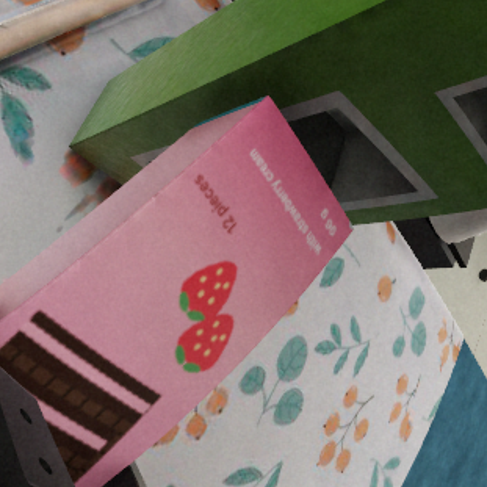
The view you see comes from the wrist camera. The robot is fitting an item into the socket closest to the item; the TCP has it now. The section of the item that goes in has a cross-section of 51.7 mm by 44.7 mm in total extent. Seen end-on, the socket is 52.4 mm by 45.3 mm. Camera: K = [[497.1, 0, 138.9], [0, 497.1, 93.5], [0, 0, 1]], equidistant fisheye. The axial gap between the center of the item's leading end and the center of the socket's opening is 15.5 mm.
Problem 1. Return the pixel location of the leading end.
(272, 171)
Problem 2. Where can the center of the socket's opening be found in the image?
(331, 163)
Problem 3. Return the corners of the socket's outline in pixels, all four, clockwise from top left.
(242, 135), (337, 106), (418, 191), (326, 205)
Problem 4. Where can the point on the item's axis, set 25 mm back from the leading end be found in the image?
(223, 219)
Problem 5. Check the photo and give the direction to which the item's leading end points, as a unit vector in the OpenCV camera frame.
[0.73, -0.52, 0.44]
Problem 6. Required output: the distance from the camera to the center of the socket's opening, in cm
18.4 cm
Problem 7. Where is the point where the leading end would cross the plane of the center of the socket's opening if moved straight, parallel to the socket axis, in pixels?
(286, 134)
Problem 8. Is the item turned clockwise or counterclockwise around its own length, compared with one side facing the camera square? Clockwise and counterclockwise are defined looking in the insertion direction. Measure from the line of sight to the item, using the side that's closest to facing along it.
Clockwise
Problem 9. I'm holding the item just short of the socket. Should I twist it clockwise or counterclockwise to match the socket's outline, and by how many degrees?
Clockwise, 5.0 degrees.
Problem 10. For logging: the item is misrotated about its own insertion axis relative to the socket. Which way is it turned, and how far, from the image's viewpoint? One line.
counterclockwise 5.0 degrees
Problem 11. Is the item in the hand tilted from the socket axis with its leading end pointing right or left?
Right
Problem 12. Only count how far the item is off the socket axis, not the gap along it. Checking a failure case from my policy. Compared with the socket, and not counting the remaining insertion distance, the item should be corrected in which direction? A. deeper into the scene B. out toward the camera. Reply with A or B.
A
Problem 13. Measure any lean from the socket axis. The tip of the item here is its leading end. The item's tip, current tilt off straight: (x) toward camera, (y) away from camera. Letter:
y
